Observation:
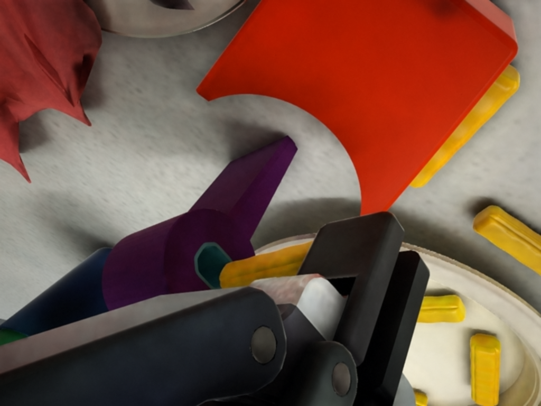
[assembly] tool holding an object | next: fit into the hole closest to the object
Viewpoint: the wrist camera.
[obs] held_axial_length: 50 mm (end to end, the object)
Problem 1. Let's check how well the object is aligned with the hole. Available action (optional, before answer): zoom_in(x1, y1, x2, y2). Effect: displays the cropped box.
zoom_in(140, 170, 330, 360)
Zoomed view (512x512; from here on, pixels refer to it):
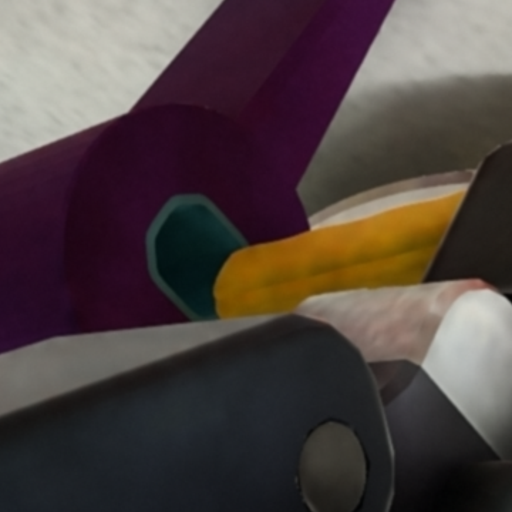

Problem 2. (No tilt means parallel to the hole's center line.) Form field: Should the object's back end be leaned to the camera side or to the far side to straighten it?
The back end should be leaned 5° to the camera side.

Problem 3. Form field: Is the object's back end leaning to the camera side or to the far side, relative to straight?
The back end leans 5° to the far side.

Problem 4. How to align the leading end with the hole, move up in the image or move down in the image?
up

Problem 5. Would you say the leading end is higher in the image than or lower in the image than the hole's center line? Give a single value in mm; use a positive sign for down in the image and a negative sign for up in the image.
6.4

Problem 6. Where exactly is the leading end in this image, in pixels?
[243, 306]

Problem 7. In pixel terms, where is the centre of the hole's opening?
[201, 260]

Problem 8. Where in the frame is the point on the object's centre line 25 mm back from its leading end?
[413, 266]

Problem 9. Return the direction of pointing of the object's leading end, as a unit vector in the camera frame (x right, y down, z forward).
[-0.76, 0.27, 0.59]

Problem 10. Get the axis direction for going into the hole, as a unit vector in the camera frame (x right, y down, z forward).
[-0.71, 0.25, 0.66]

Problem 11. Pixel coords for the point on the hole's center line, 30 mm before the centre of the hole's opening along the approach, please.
[383, 215]

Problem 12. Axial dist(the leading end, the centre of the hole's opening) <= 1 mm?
no

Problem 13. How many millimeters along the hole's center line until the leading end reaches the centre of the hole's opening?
5.9 mm

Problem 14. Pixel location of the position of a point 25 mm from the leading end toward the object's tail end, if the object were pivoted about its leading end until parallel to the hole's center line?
[402, 274]

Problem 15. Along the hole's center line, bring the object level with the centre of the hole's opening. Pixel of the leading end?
[211, 312]
